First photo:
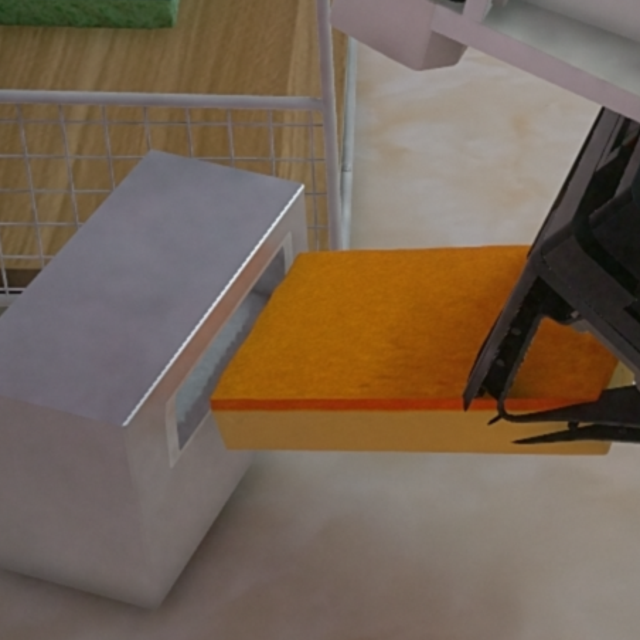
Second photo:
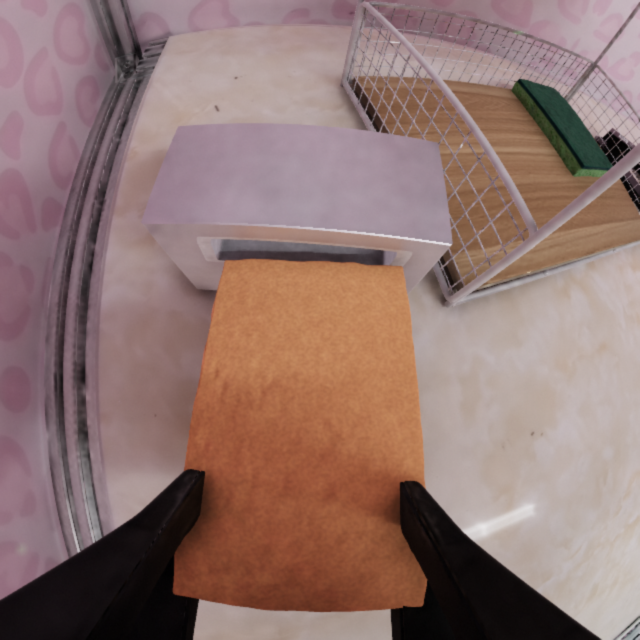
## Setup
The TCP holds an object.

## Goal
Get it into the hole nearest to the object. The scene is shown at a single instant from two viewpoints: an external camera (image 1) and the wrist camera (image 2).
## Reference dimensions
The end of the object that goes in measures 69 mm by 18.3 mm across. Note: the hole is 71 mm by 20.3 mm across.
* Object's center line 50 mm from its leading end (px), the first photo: x=421, y=346
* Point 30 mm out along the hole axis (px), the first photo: x=332, y=367
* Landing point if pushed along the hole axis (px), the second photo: x=312, y=259
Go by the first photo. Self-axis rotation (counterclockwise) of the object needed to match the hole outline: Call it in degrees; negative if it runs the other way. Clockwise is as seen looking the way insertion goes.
-1
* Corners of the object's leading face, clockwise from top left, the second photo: x=220, y=256, x=402, y=264, x=392, y=292, x=229, y=285
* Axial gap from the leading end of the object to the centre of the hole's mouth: 6.6 mm
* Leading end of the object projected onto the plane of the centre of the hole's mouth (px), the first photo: x=241, y=342
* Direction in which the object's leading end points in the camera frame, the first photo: [-0.95, 0.01, 0.32]
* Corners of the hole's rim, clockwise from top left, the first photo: x=283, y=244, x=287, y=297, x=180, y=451, x=172, y=397
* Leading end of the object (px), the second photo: x=310, y=274
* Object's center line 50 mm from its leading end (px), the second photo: x=303, y=401
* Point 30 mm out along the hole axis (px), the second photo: x=293, y=331
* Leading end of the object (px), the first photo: x=262, y=347
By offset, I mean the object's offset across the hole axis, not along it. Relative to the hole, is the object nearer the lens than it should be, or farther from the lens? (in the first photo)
Farther
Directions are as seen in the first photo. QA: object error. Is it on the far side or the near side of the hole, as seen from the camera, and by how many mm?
Far side, 5.2 mm
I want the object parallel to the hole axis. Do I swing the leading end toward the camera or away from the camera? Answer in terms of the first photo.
Toward
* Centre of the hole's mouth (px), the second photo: x=300, y=254
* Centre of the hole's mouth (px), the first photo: x=233, y=343
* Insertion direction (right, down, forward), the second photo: [0.07, -0.96, 0.25]
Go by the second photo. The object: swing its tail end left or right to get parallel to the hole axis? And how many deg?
Left, 1°
